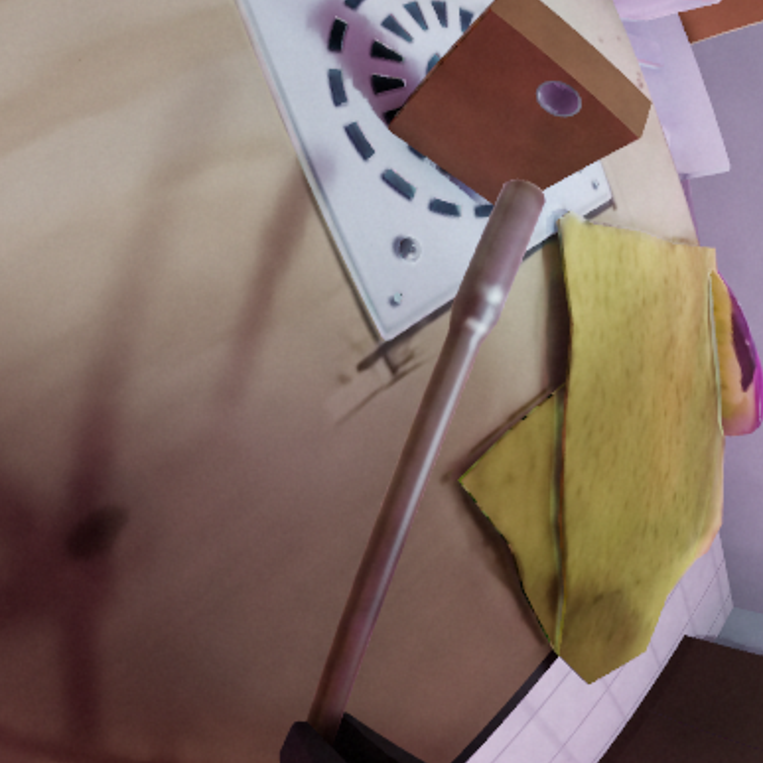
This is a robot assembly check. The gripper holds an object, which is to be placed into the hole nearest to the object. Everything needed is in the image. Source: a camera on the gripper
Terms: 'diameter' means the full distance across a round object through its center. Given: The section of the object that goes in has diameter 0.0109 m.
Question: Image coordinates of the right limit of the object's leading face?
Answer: (546, 199)

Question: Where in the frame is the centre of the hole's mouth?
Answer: (558, 99)

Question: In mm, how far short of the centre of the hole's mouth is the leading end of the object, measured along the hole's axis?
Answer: 34.6 mm

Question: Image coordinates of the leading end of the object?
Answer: (525, 190)

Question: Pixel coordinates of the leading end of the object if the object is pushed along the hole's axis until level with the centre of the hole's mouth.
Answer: (565, 103)

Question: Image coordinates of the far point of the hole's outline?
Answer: (552, 112)

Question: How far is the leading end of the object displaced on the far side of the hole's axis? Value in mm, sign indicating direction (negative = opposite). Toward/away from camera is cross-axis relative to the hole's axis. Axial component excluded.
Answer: 0.3

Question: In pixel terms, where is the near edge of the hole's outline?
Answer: (565, 85)

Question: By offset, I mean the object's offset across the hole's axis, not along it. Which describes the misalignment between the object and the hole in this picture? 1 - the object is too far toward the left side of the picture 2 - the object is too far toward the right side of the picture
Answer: 2

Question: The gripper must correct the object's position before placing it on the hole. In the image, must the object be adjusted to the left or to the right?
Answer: To the left

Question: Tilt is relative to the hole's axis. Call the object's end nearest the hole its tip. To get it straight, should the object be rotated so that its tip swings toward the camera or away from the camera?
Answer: Away from the camera
